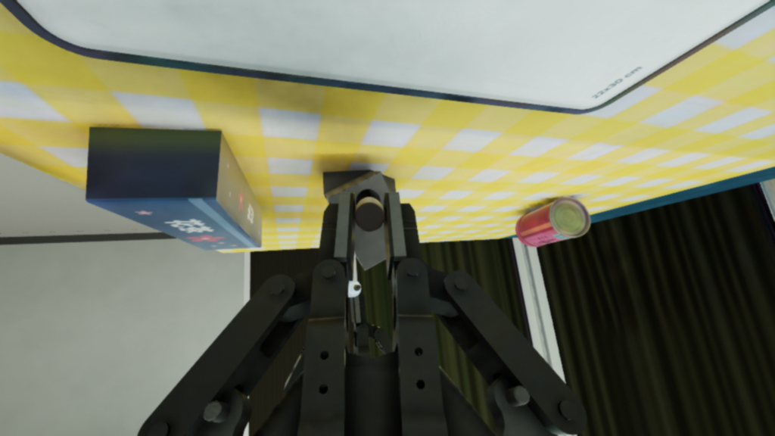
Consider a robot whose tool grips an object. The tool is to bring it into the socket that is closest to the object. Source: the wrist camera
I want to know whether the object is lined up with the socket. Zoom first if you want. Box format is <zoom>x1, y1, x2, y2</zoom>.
<zoom>330, 140, 440, 250</zoom>
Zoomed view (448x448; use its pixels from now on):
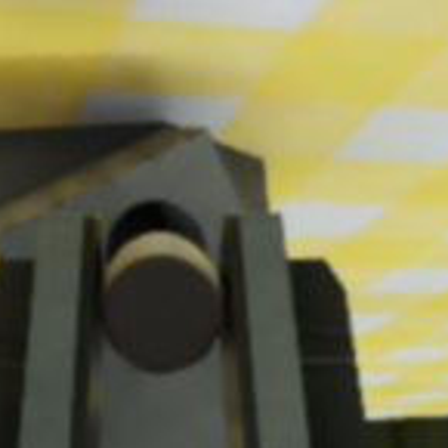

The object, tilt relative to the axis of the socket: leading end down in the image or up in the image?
down

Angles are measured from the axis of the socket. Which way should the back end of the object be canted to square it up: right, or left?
It should be canted right.

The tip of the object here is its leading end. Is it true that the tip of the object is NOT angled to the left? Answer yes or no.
yes

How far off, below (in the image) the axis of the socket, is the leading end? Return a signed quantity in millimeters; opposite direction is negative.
+3.1
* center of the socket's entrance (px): (156, 251)
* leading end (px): (160, 284)
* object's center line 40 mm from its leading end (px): (161, 307)
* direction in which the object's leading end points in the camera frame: [-0.06, -0.09, 0.99]
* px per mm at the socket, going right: 6.1

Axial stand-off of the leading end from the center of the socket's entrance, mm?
Unclear when looking along the axis: roughly 12 to 32 mm. A side view would help.
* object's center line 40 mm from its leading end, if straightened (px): (233, 326)
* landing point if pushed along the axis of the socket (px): (137, 271)
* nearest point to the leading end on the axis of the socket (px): (180, 262)
